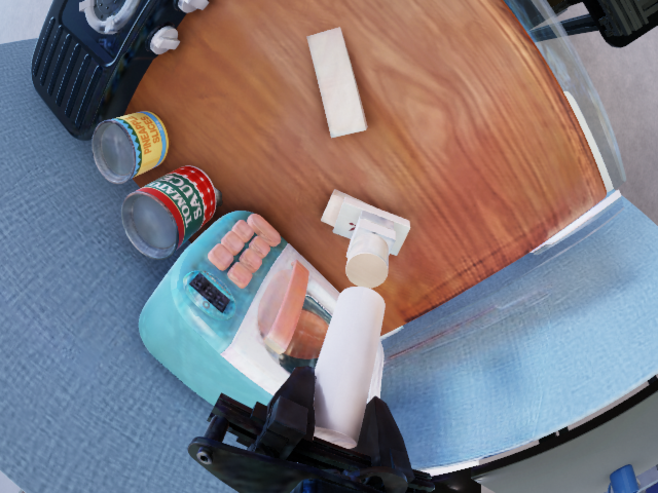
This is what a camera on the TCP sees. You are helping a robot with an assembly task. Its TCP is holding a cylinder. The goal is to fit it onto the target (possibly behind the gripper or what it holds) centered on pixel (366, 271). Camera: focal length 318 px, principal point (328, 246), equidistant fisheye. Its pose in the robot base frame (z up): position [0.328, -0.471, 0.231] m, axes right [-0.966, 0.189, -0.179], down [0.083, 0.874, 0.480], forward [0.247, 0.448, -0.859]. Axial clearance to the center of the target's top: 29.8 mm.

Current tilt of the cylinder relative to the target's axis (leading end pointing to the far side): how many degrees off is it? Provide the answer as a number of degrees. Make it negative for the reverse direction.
-8.8

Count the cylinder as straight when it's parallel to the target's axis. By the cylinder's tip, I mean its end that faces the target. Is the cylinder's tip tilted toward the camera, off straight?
Yes.

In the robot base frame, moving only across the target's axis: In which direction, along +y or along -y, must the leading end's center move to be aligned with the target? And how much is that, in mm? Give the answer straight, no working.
4 mm -y

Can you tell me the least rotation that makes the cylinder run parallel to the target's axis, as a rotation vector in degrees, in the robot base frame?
[8, -6, 0]

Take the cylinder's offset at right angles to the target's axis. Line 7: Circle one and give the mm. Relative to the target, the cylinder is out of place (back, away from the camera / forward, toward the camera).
Back, away from the camera, 5 mm

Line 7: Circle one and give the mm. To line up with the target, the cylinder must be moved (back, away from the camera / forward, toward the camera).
Forward, toward the camera, 5 mm

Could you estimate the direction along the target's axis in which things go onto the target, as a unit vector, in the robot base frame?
[0.00, 0.00, -1.00]

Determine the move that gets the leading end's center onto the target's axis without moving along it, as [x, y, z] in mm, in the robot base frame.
[-1.4, -4.3, 0.0]

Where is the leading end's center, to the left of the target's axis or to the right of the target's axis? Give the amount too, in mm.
0 mm
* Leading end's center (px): (361, 303)
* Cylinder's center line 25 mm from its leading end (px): (353, 334)
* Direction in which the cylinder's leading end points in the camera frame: [0.25, -0.60, 0.76]
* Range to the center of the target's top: 22.1 cm
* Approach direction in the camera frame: [0.18, -0.48, 0.86]
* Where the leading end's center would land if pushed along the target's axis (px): (365, 276)
